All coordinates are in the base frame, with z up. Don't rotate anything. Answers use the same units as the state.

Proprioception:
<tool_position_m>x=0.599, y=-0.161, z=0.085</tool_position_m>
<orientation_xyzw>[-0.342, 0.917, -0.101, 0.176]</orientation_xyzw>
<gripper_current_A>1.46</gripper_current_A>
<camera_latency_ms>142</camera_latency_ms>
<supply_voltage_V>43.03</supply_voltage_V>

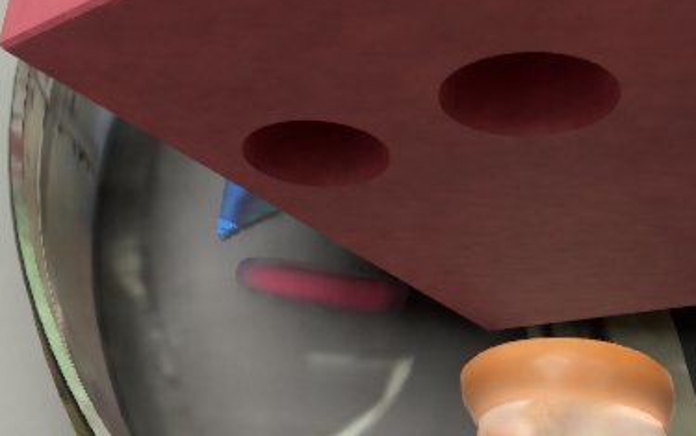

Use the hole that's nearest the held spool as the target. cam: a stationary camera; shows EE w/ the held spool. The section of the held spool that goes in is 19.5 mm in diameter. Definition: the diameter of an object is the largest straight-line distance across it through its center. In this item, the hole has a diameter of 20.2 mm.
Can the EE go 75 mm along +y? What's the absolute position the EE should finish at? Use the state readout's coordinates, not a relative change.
x=0.599, y=-0.086, z=0.085
